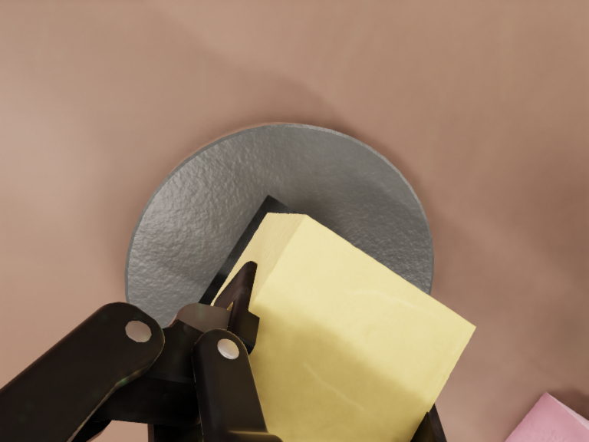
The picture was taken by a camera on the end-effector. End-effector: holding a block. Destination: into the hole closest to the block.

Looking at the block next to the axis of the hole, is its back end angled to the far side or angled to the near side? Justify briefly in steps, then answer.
Leading end at (292, 314)
50 mm back along its center line: (331, 355)
If it were straight, that would be at (320, 391)
The difference has a component of 26.0 px to the near side
At about 2.9 px/mm, that's 26.0 / 2.9 = 9.0 mm
Its back end leans asin(9.0 / 50) = 10° that way, so its leading end points to the far side
=> near side

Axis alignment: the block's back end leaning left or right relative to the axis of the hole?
right

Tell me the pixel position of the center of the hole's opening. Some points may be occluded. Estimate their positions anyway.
(288, 283)

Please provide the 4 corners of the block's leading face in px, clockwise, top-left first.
(267, 212), (387, 288), (316, 413), (185, 343)

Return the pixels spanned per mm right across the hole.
2.1

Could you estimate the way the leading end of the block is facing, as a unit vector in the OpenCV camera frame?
[-0.24, -0.02, 0.97]

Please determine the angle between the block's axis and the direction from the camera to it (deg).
19

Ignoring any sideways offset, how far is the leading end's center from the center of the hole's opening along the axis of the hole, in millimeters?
31.1 mm

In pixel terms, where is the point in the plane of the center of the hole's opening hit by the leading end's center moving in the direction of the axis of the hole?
(281, 285)

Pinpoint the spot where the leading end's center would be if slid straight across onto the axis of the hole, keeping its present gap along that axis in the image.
(300, 313)
